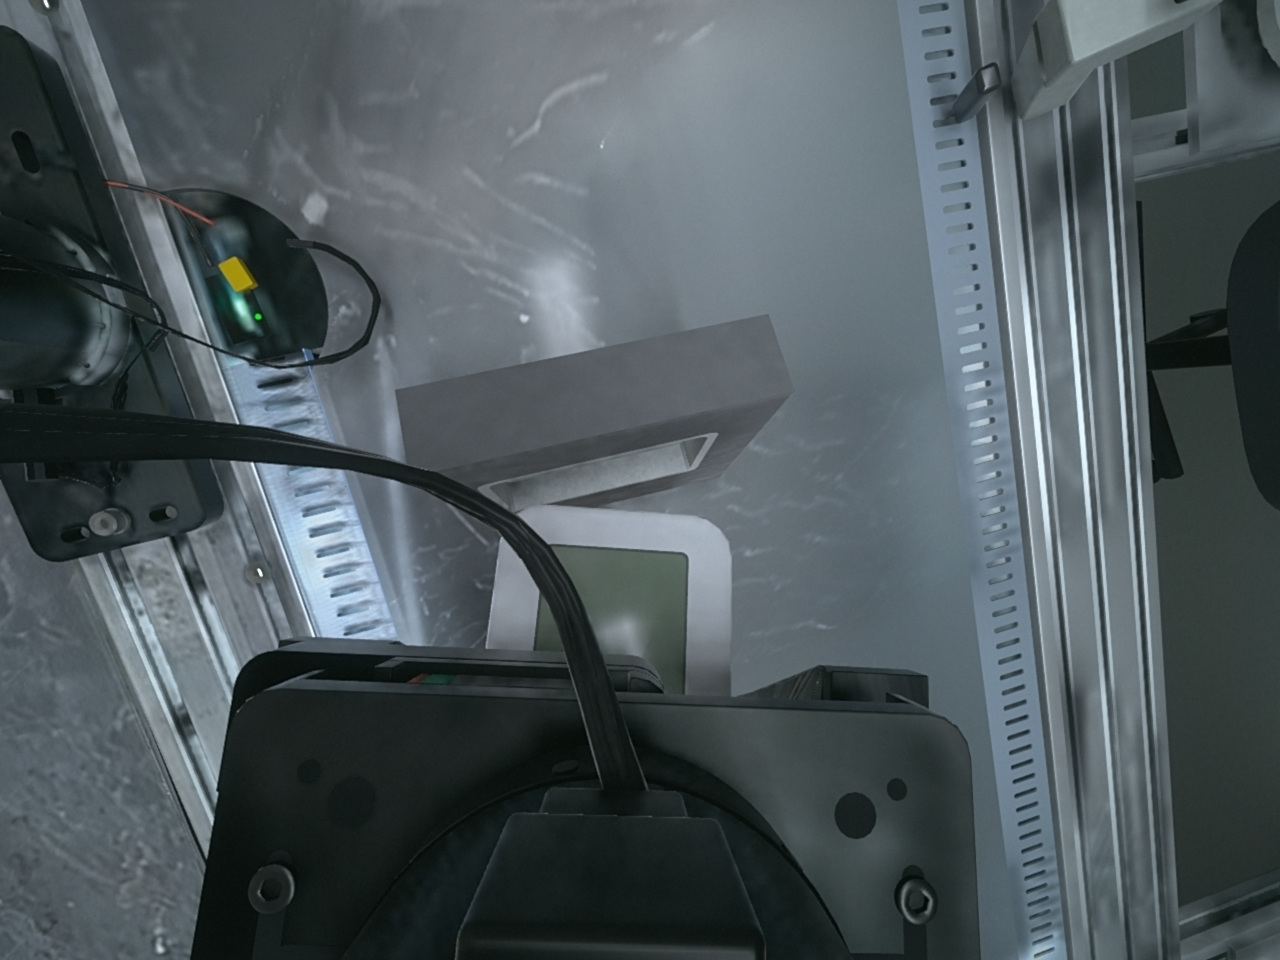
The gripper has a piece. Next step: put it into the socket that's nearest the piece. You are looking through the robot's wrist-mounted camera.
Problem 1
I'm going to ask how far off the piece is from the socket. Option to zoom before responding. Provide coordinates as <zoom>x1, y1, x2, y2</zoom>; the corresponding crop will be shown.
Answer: <zoom>400, 310, 770, 680</zoom>
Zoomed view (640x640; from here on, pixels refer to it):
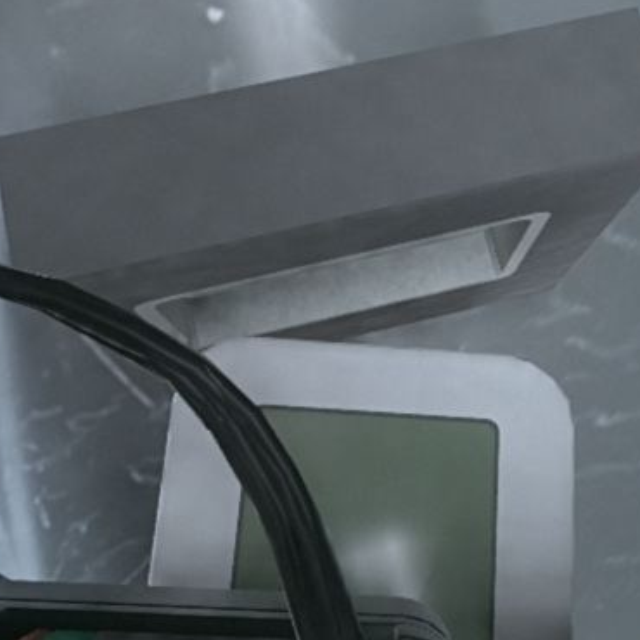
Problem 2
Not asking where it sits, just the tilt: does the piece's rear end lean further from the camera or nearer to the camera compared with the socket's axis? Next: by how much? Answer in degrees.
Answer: nearer, 4 deg
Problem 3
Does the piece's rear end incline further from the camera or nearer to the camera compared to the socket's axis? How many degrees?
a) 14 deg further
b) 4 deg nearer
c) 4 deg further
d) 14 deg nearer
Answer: b
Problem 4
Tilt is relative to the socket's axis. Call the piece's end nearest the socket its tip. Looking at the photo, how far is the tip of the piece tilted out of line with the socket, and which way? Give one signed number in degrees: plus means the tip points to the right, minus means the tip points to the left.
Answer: 17°
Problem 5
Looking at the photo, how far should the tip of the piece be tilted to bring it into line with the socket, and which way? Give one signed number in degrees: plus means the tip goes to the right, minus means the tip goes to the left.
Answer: -17°
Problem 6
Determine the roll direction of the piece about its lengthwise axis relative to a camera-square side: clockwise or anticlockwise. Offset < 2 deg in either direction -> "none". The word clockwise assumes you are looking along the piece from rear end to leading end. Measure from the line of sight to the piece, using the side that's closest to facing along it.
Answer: none
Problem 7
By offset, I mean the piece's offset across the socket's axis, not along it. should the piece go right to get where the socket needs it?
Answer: no
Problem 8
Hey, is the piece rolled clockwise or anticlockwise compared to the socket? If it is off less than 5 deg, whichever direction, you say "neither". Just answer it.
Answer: neither
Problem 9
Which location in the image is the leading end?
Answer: (377, 367)
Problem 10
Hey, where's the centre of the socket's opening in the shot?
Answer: (349, 288)
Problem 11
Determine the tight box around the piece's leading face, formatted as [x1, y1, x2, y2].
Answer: [219, 331, 538, 394]
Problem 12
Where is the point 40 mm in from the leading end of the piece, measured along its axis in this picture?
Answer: (364, 564)
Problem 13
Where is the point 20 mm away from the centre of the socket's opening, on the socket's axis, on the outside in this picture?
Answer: (371, 378)
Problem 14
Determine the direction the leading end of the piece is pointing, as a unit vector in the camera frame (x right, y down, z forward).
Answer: [0.05, -0.96, 0.29]
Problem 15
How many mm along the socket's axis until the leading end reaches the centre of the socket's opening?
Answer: 18 mm
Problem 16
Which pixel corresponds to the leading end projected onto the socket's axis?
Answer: (369, 369)
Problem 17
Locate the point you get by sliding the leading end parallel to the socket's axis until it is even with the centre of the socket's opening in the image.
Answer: (357, 286)
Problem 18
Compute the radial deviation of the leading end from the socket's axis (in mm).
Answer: 2 mm
